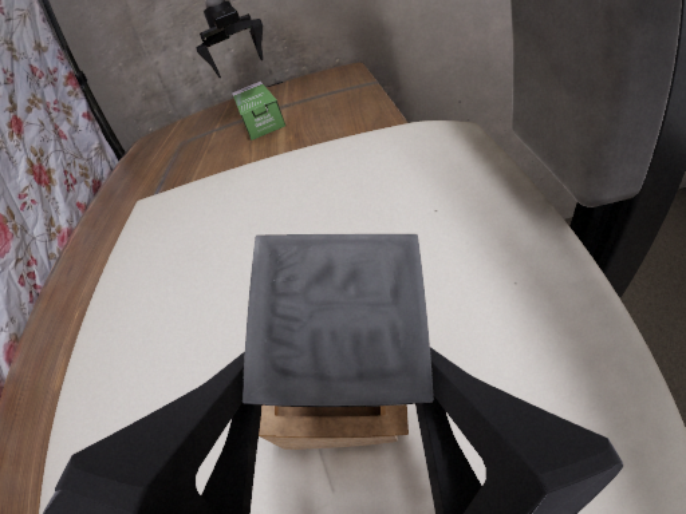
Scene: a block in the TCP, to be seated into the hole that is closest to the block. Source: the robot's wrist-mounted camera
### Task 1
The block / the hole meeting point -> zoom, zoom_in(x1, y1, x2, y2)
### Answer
zoom_in(210, 170, 460, 420)
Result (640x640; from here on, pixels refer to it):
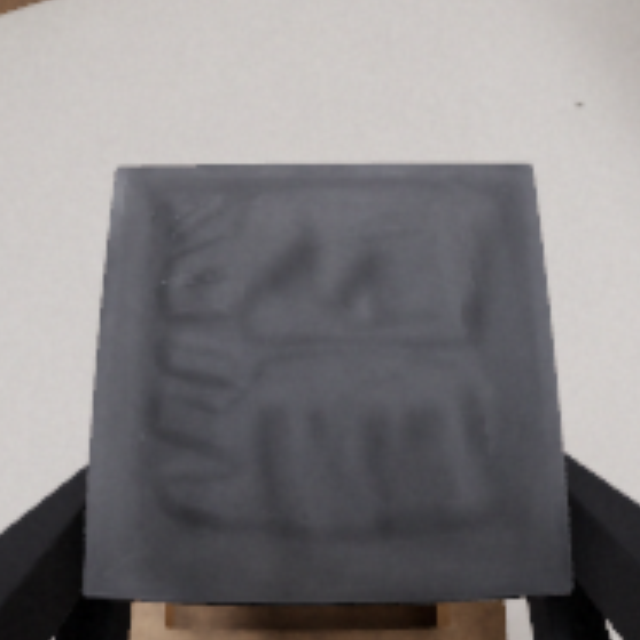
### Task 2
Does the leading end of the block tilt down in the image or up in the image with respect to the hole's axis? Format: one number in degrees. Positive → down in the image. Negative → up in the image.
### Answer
-5
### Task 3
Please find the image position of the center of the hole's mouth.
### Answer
[306, 495]
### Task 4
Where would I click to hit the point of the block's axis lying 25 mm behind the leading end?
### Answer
[326, 421]
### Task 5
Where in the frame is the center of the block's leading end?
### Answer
[327, 452]
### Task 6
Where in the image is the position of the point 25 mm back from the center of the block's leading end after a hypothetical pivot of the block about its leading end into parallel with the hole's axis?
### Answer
[336, 408]
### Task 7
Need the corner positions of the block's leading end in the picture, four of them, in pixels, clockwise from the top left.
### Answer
[180, 307], [473, 305], [489, 601], [168, 603]
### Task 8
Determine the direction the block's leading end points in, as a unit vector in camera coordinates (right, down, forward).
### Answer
[-0.01, 0.43, 0.90]
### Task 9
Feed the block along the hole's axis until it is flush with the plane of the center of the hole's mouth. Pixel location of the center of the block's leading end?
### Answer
[319, 494]
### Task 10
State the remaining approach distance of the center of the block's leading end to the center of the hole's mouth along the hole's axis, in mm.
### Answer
Hard to tell when looking along the axis: probably 21 to 40 mm. A look from the side would settle it.
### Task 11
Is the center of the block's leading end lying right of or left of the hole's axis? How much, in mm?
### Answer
2.6 mm right
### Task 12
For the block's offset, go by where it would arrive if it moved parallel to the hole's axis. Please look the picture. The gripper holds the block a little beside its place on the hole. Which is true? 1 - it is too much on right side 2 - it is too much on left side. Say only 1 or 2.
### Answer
1
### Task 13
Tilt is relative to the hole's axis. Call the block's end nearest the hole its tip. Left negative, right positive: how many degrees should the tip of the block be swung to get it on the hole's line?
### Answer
-3°
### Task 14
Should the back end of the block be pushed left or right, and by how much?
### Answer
Right, 3°
